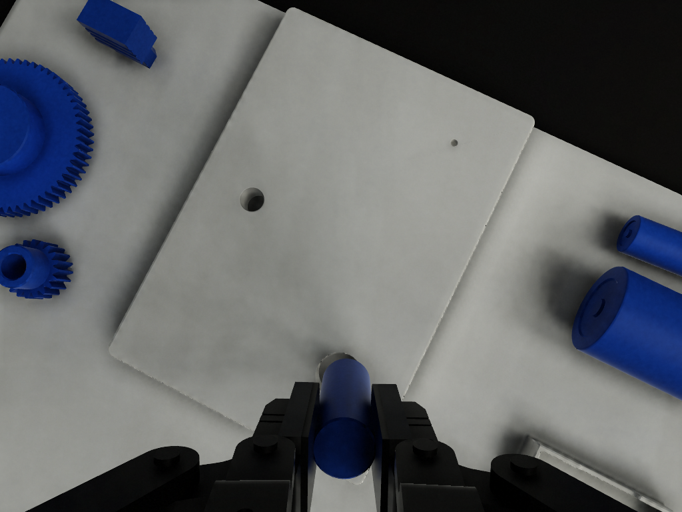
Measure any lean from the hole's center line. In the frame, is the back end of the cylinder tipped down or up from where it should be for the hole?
down
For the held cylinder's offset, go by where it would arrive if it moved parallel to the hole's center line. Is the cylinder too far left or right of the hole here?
right
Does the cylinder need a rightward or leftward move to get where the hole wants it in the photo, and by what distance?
Leftward, 3 mm
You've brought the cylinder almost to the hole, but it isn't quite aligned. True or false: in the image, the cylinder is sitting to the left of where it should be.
False
